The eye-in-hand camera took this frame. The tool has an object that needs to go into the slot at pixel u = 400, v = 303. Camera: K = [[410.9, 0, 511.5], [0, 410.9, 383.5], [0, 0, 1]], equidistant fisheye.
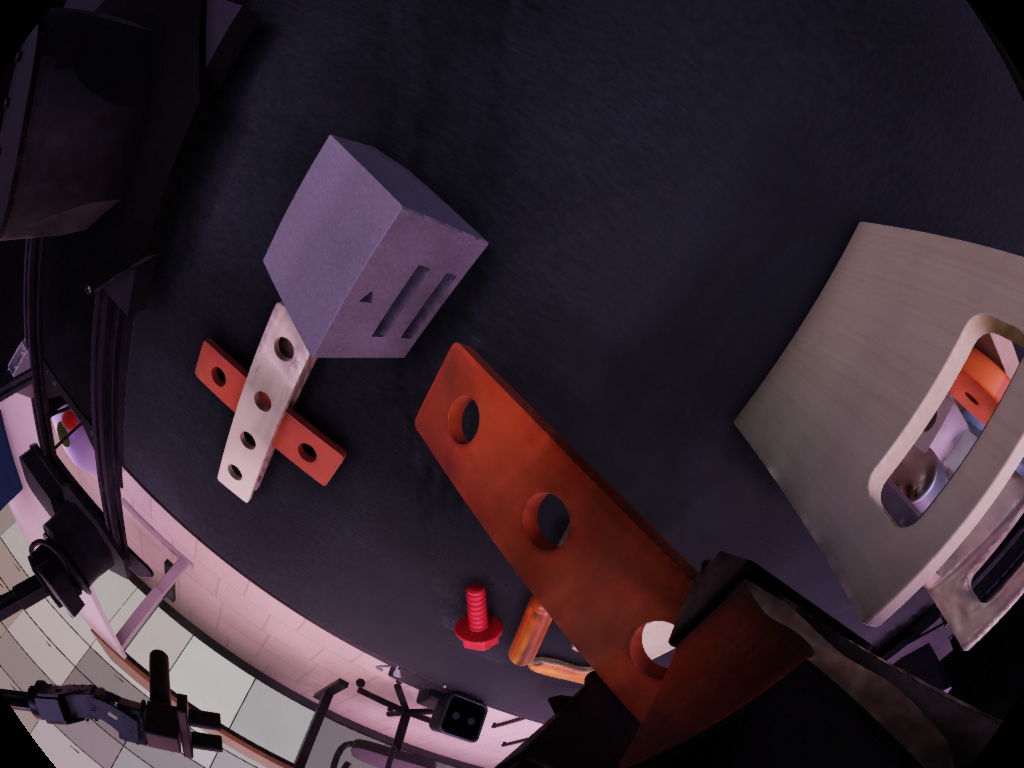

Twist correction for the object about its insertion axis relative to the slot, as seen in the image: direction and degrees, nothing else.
clockwise 2°

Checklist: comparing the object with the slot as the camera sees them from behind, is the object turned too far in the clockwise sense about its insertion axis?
No

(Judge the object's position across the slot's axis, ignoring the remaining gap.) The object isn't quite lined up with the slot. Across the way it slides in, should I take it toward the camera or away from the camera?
away

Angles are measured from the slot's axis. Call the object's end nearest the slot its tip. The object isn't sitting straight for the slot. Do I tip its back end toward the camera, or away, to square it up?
Away

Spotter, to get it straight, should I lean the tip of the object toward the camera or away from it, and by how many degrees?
Toward the camera, 22°

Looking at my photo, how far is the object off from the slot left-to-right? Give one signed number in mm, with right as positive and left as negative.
-5.9 mm

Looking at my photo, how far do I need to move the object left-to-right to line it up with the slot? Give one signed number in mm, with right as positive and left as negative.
+5.9 mm

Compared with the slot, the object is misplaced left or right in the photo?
Left
